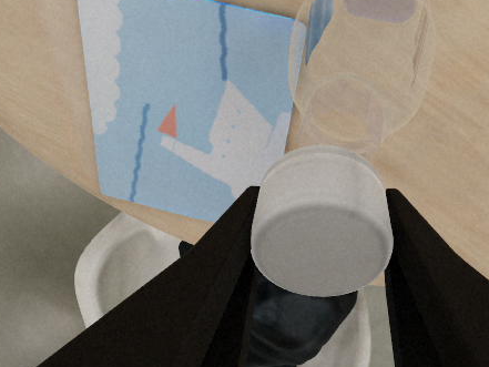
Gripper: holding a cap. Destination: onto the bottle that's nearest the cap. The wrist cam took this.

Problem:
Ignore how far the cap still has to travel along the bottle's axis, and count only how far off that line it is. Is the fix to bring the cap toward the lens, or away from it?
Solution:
Away from the lens, 2.0 mm.
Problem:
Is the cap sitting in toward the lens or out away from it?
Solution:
in
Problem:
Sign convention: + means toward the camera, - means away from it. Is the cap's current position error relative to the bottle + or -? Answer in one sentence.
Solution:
The error is +.
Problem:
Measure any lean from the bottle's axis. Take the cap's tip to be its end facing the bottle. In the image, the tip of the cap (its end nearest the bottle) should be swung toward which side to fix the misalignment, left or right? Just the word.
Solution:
right
